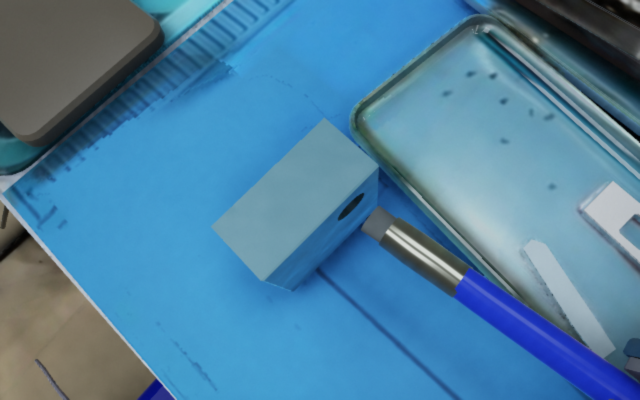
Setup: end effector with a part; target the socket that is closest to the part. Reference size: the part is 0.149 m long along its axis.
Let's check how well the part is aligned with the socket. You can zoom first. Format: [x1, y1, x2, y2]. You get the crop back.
[330, 140, 500, 310]
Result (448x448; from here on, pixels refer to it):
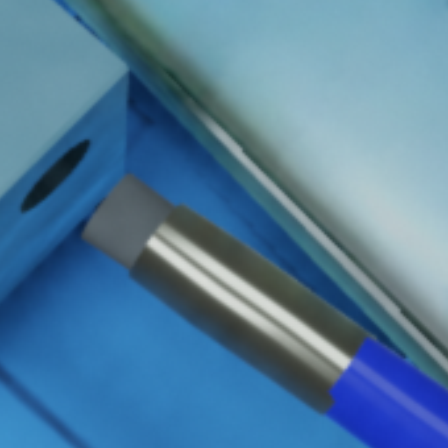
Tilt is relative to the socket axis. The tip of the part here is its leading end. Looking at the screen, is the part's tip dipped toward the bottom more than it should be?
Yes
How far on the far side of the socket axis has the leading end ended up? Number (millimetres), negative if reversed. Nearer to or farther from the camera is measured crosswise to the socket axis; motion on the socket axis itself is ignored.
-6.5
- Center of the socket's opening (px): (55,176)
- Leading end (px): (106,205)
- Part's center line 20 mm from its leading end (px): (276,325)
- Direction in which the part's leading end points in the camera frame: [-0.78, -0.56, 0.28]
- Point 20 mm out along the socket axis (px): (195,306)
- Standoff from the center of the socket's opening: 7.2 mm
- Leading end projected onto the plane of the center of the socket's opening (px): (54,157)
